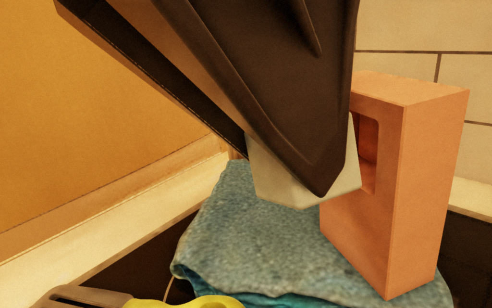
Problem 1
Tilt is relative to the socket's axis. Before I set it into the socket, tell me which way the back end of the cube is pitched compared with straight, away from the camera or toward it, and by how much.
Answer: Toward the camera by 10°
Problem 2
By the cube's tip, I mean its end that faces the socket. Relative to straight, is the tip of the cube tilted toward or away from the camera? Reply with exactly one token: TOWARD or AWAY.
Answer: AWAY
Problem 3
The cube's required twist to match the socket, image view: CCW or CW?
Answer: CW
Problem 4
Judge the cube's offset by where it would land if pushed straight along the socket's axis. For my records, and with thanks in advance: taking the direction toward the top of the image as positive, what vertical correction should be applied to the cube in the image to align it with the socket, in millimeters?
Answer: -0.6 mm
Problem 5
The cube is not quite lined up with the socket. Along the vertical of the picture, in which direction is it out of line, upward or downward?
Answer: Upward
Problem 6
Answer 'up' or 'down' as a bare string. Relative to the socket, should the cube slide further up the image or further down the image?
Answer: down
